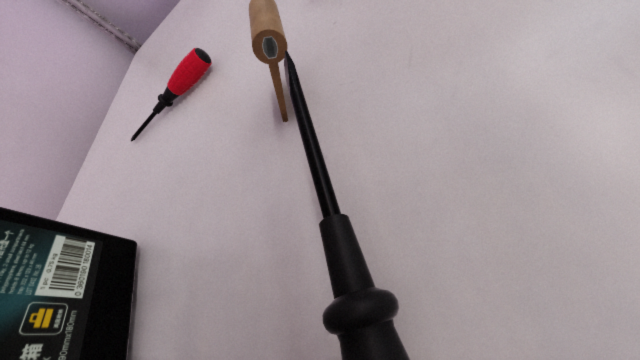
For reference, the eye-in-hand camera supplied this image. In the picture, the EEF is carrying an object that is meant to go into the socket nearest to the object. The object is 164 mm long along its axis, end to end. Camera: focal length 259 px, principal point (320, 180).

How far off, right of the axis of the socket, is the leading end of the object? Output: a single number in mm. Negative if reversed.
+5.4
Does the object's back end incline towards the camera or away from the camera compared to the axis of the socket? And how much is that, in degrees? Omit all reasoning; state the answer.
6 deg away
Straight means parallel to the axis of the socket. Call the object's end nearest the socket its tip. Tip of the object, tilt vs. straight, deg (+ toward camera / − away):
6°
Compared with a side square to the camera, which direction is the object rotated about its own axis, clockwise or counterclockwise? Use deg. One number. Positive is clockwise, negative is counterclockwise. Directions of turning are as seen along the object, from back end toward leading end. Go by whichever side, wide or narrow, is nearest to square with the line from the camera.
+22
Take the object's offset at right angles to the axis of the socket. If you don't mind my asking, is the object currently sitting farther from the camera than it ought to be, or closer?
closer
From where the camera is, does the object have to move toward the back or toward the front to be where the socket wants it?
back
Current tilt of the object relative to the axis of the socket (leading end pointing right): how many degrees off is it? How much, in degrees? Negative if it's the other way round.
-2
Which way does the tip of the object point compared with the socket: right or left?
Left
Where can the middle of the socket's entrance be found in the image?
(270, 47)
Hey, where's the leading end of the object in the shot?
(285, 56)
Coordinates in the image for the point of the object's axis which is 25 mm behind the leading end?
(298, 102)
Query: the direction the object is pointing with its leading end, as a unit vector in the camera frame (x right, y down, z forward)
[-0.24, -0.83, 0.50]
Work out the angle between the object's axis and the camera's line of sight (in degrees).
34
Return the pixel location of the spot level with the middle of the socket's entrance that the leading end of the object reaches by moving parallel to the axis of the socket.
(277, 25)
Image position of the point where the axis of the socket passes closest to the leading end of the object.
(276, 80)
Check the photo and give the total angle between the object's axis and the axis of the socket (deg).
7
